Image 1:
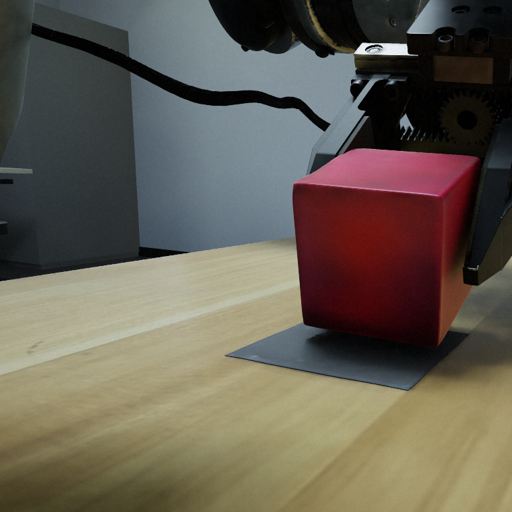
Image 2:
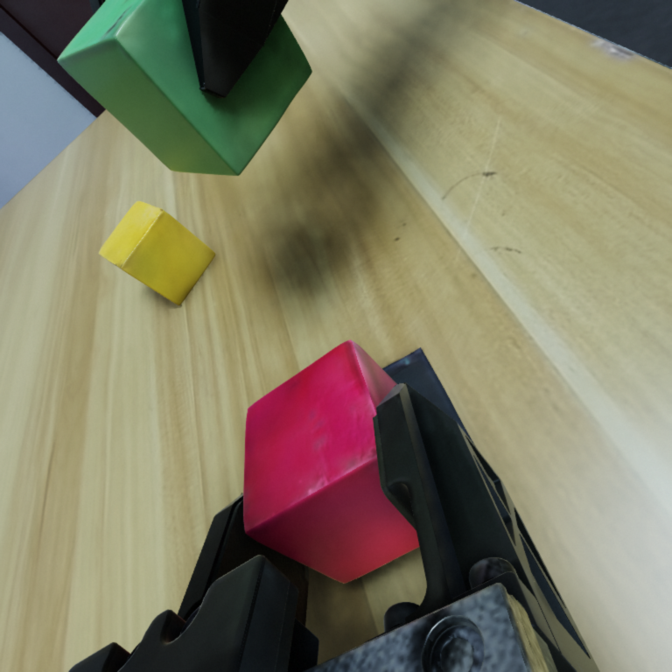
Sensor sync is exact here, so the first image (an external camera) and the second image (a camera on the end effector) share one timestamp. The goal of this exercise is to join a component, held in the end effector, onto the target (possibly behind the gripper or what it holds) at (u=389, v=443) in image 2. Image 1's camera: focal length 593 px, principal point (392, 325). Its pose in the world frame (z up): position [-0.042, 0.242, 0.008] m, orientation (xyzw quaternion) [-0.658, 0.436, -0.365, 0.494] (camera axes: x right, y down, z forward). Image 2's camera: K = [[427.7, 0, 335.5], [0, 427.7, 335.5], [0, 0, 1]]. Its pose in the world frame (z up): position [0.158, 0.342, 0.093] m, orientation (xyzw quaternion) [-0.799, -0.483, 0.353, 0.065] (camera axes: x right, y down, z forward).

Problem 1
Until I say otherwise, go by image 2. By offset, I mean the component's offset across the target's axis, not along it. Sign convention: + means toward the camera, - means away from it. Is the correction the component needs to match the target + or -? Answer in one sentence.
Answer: The correction is -.
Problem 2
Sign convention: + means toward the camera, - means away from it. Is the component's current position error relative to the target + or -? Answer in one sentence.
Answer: The error is +.
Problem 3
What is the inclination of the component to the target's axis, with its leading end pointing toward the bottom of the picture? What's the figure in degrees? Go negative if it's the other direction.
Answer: 8
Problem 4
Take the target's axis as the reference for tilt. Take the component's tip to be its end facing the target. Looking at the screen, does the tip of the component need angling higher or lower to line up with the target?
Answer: Higher
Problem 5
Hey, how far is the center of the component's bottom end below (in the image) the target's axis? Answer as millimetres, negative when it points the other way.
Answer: 13.0
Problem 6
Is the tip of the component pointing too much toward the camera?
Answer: Yes
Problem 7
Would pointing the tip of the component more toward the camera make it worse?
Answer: Yes
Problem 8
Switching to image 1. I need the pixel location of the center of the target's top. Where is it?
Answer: (358, 343)
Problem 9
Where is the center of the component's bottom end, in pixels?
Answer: (393, 305)
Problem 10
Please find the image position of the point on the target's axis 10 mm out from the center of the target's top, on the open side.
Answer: (359, 308)
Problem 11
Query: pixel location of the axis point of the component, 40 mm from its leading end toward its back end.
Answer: (390, 167)
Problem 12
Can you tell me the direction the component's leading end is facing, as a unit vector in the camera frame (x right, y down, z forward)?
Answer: [0.02, 0.87, 0.49]
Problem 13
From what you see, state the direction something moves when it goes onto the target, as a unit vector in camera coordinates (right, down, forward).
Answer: [-0.05, 0.97, 0.25]
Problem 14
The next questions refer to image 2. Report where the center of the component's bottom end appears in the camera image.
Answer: (387, 490)
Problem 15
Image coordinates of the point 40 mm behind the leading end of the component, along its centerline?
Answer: (303, 424)
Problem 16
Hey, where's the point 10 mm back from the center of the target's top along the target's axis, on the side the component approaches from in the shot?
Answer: (376, 434)
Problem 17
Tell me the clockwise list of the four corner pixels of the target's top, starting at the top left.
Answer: (309, 410), (419, 343), (500, 488), (353, 559)
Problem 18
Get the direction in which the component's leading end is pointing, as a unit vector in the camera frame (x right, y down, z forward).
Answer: [0.58, 0.60, 0.54]
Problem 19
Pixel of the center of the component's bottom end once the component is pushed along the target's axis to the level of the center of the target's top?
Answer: (398, 495)
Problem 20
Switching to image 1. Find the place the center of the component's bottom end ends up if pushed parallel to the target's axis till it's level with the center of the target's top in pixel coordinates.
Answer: (391, 332)
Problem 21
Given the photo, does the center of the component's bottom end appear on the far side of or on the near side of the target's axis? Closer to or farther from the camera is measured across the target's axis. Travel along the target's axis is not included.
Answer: far side
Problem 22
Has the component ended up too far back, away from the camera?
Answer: Yes
